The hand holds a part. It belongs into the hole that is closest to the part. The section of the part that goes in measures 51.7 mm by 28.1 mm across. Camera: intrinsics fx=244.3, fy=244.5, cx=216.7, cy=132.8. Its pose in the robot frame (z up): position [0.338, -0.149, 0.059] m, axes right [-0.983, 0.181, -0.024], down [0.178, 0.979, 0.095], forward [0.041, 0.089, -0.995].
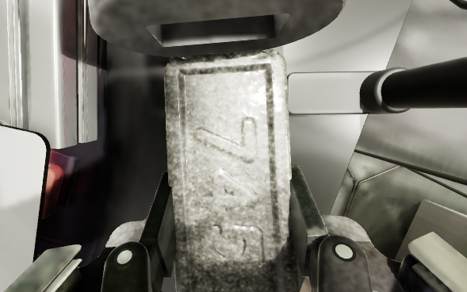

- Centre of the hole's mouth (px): [217, 32]
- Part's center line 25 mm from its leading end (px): [226, 113]
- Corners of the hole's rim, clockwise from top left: [142, 26], [292, 12], [275, 37], [162, 47]
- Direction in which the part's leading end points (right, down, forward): [-0.06, -1.00, 0.02]
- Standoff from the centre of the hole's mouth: 8.4 mm
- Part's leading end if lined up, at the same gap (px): [219, 53]
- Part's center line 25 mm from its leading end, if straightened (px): [227, 114]
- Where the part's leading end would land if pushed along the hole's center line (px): [222, 40]
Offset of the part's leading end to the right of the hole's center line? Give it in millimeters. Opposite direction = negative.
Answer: 1.7
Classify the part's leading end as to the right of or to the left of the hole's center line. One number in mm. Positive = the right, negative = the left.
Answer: 1.7
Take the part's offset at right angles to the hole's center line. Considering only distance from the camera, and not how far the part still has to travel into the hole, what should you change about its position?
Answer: Move it closer to the camera
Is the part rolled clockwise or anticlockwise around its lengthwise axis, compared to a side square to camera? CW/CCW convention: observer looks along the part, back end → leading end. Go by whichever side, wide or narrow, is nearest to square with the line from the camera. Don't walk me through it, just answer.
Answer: Anticlockwise
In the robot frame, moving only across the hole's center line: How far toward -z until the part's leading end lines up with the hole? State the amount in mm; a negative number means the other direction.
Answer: -12.3
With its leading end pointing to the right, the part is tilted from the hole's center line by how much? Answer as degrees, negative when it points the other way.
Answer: 1
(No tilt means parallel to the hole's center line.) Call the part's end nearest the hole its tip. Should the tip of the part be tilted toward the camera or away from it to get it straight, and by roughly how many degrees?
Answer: Toward the camera, 7°
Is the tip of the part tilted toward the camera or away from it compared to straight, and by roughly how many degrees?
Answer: Away from the camera, 7°
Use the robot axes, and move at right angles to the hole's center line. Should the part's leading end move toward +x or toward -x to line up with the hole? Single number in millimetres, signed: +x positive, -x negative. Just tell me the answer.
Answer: 1.8
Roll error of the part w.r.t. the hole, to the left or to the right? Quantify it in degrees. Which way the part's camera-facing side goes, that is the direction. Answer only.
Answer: 3° left
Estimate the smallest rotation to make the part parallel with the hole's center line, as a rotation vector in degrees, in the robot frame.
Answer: [-7, 1, 1]
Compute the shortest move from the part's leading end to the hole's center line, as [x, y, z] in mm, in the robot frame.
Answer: [1.8, -0.2, 12.3]
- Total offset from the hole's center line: 12.4 mm
